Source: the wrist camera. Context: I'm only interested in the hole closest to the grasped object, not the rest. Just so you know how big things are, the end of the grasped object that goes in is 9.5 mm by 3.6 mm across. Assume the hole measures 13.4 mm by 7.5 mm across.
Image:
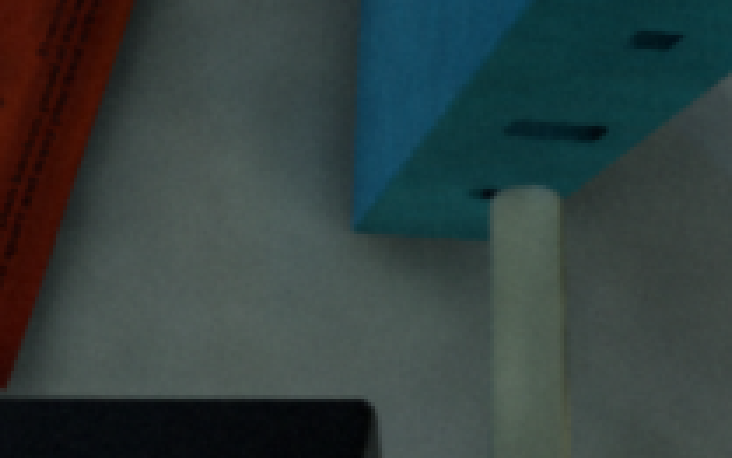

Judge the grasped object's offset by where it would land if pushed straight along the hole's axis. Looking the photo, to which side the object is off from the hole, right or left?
Left

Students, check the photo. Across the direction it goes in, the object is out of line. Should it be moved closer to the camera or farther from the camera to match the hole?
Farther
